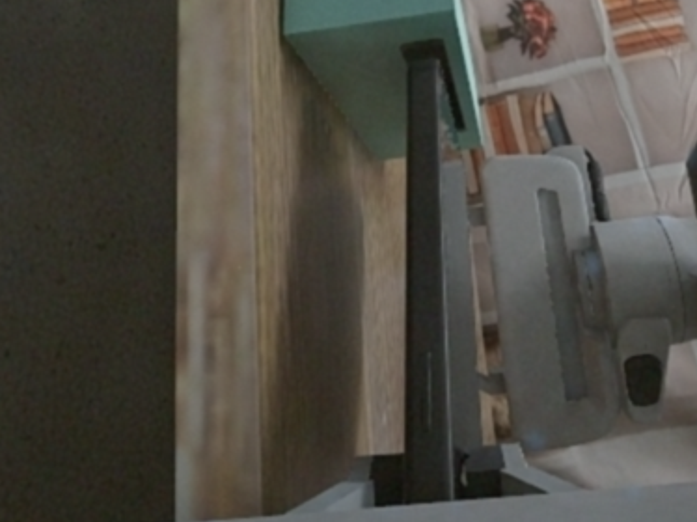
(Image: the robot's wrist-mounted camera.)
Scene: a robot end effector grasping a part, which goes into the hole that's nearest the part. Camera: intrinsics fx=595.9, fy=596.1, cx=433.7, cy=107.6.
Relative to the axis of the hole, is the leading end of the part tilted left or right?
Right
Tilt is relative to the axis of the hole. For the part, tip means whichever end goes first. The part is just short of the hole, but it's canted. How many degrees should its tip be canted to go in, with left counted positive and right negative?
+3°
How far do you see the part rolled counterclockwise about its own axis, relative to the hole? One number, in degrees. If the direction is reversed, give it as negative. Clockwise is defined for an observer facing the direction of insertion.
0
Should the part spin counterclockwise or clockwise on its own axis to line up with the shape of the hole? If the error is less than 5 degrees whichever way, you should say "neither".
neither
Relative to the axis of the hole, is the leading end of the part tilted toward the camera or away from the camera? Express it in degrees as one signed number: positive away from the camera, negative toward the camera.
15
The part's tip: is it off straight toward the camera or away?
Away, by 15°.
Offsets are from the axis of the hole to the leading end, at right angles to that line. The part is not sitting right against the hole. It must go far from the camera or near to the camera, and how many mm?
Far from the camera, by 3.0 mm.
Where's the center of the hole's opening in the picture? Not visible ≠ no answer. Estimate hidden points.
(438, 95)
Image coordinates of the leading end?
(439, 115)
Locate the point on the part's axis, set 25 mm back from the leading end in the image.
(441, 167)
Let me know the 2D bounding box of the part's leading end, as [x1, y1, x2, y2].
[409, 55, 463, 163]
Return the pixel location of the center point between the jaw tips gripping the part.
(440, 478)
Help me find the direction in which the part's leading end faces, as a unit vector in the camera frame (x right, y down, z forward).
[-0.02, -0.79, 0.61]
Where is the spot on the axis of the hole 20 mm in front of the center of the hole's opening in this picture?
(442, 139)
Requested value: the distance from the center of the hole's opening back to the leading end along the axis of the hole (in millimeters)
10.8
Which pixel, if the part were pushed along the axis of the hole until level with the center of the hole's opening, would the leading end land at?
(437, 92)
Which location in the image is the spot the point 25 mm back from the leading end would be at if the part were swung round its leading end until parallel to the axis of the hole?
(445, 173)
